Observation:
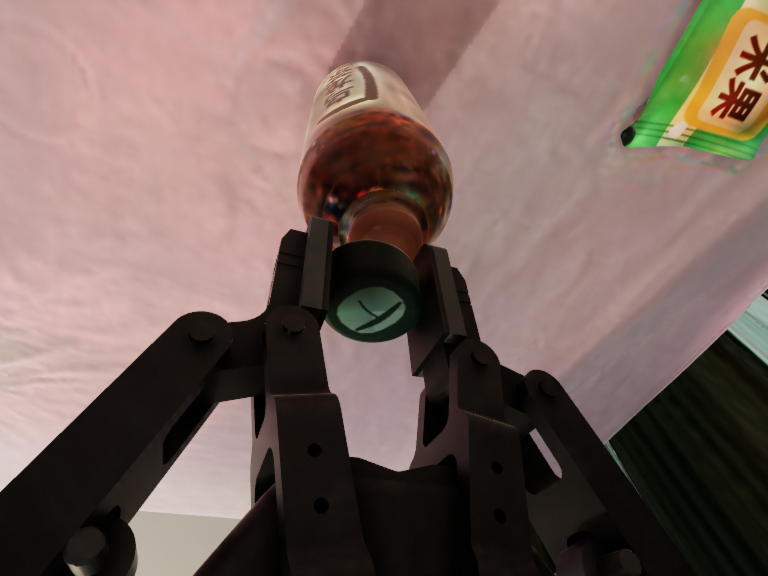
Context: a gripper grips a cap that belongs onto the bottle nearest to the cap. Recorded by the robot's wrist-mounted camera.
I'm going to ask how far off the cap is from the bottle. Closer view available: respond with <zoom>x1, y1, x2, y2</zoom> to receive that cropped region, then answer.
<zoom>270, 180, 470, 380</zoom>
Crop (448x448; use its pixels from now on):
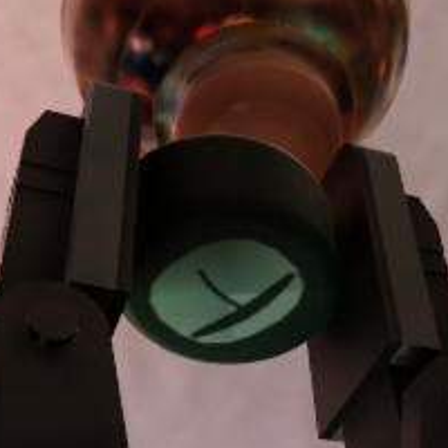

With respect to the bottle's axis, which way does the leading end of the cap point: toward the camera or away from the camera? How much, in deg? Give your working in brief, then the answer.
Leading end at (221, 214)
10 mm back along its center line: (224, 263)
If it were straight, that would be at (226, 255)
The difference has a component of 7.8 px away from the camera
At about 6.08 px/mm, that's 7.8 / 6.08 = 1.3 mm
Its back end leans asin(1.3 / 10) = 7° that way, so its leading end points toward the camera
Answer: toward, 7 degrees

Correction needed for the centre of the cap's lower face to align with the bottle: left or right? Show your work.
Leading end at (221, 214), bottle at (263, 163)
Gap along the axis ≈ 12.2 mm
Pushed straight on, it lands at (214, 169)
Its miss has a component of 48.6 px left
Scale that way ≈ 6.63 px/mm
Offset = 48.6 / 6.63 = 7.3 mm
Answer: right

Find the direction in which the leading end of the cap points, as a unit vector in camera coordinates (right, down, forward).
[-0.06, -0.68, 0.73]
